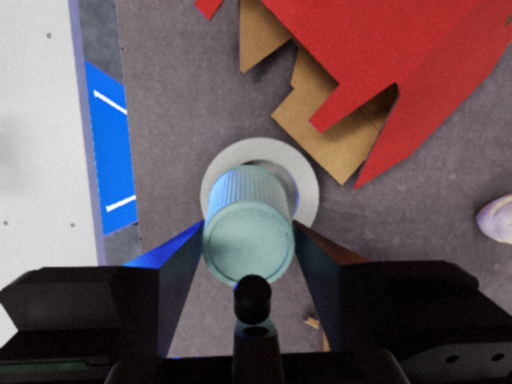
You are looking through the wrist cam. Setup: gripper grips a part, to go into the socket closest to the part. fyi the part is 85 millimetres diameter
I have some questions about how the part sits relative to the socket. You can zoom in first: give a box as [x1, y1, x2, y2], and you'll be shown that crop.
[160, 110, 340, 290]
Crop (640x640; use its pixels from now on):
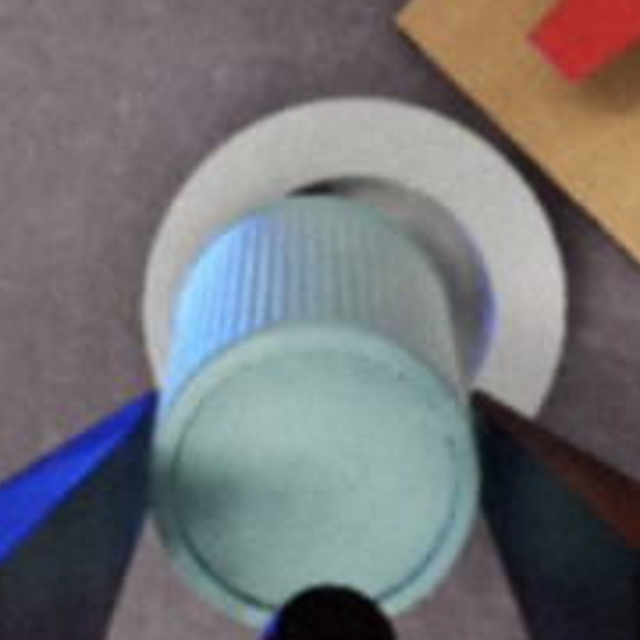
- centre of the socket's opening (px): (357, 314)
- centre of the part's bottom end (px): (313, 334)
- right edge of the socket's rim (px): (494, 313)
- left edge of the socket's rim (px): (218, 315)
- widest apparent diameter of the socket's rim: 276 px
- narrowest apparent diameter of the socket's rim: 271 px
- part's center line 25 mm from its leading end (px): (313, 355)
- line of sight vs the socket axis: 9 deg
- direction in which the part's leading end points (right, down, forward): [-0.04, -0.18, 0.98]
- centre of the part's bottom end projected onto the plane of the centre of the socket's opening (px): (313, 331)
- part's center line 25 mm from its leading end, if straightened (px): (313, 350)
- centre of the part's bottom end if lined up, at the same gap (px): (358, 316)
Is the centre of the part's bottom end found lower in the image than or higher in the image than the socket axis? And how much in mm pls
5.4 mm lower
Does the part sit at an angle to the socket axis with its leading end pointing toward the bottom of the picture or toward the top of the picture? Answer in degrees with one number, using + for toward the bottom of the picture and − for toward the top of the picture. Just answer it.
-4
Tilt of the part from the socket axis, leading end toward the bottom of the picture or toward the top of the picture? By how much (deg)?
4 deg up
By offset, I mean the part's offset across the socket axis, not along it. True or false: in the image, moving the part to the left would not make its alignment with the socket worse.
False
